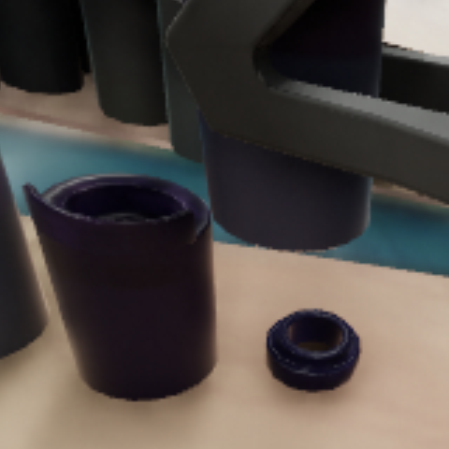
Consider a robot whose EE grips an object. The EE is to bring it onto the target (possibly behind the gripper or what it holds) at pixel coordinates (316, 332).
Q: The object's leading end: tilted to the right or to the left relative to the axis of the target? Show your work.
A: Leading end at (293, 213)
30 mm back along its center line: (290, 56)
If it were straight, that would be at (303, 61)
The difference has a component of 14.4 px to the left
At about 6.41 px/mm, that's 14.4 / 6.41 = 2.2 mm
Its top leans asin(2.2 / 30) = 4° that way, so its leading end points to the right
Final answer: Right
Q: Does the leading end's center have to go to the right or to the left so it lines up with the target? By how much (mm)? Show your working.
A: Leading end at (293, 213), target at (316, 332)
Gap along the axis ≈ 41.0 mm
Pushed straight on, it lands at (284, 352)
Its miss has a component of 29.4 px to the left
Scale that way ≈ 4.03 px/mm
Offset = 29.4 / 4.03 = 7.3 mm
Final answer: 7.3 mm right
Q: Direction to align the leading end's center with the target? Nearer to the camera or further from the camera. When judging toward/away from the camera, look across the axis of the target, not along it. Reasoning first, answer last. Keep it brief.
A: Leading end at (293, 213), target at (316, 332)
Gap along the axis ≈ 41.0 mm
Pushed straight on, it lands at (284, 352)
Its miss has a component of 23.0 px nearer to the camera
Scale that way ≈ 2.63 px/mm
Offset = 23.0 / 2.63 = 8.7 mm
Final answer: Further
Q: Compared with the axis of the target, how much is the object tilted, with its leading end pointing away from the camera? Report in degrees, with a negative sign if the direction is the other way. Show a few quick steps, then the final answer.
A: If it were straight, the object would be seen about 59° from end-on
It's seen about 61° from end-on
Its top leans 61 - 59 = 2° further from the camera, so its leading end points nearer to the camera
Final answer: -2
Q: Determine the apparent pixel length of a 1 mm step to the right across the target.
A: 3.9
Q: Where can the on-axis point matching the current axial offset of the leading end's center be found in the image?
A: (331, 198)
